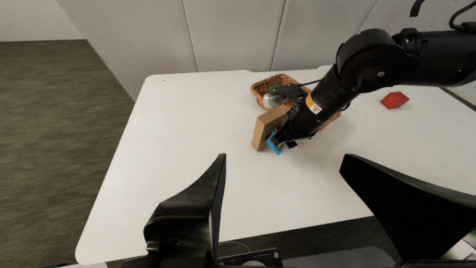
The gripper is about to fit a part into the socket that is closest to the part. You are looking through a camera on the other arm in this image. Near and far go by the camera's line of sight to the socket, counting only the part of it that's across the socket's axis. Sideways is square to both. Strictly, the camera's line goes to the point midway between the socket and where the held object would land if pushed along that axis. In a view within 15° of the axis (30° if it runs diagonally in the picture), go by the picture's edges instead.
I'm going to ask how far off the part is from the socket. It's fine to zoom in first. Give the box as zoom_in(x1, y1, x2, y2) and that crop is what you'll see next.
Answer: zoom_in(220, 80, 320, 180)
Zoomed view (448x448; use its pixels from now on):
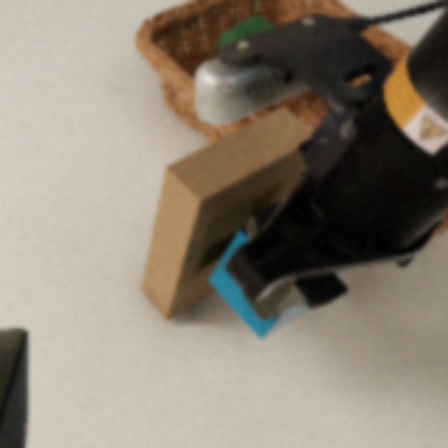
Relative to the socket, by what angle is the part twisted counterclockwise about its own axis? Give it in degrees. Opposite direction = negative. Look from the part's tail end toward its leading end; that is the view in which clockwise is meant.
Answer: -12.9
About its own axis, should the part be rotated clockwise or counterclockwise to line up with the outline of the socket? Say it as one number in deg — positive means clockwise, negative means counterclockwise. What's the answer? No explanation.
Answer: -12.9
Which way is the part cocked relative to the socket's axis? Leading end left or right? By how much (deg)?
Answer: Right, 0.7°
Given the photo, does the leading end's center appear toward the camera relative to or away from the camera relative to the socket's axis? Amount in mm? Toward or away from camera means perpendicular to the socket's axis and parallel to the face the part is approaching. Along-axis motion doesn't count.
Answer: Can't tell exactly from this view: probably between 8 mm toward and 14 mm away. A closer look or another angle would help.
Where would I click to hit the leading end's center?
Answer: (249, 243)
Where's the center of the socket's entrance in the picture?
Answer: (236, 230)
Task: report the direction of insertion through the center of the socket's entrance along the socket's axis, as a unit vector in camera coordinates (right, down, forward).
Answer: [-0.56, -0.68, 0.47]
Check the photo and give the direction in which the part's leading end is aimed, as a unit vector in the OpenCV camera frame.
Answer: [-0.56, -0.70, 0.45]
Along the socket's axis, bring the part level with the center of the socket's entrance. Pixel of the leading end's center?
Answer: (234, 229)
